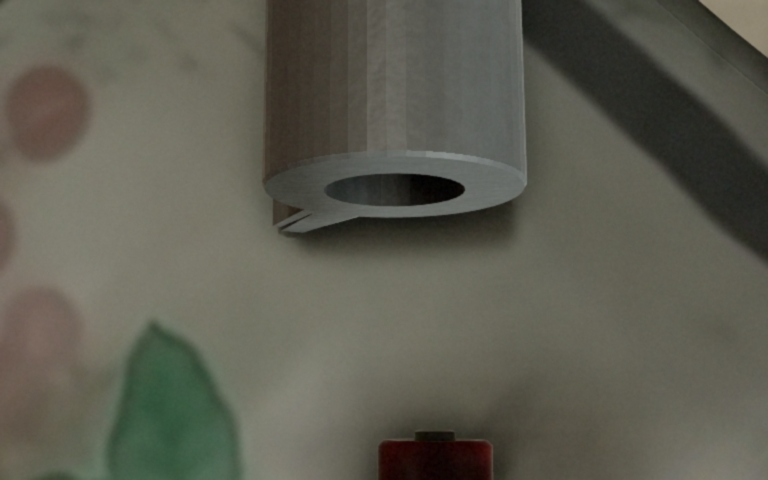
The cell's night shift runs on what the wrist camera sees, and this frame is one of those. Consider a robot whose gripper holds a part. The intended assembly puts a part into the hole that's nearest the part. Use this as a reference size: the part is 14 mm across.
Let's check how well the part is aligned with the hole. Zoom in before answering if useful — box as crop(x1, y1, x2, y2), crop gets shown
crop(260, 80, 660, 480)
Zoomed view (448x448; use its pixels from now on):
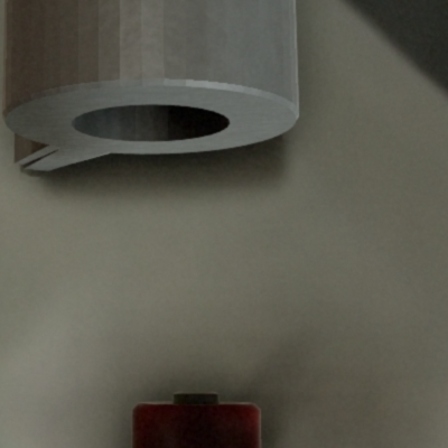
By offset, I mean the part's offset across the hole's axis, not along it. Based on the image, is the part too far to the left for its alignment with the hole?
No
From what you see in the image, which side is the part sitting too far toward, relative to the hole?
The right
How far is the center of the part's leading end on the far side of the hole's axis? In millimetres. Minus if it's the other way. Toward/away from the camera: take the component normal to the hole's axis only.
2
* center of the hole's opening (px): [150, 124]
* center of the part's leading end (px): [195, 391]
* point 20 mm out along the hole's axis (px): [151, 300]
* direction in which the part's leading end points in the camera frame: [0.00, -0.98, 0.18]
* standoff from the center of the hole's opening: 30 mm
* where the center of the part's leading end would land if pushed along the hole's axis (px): [192, 127]
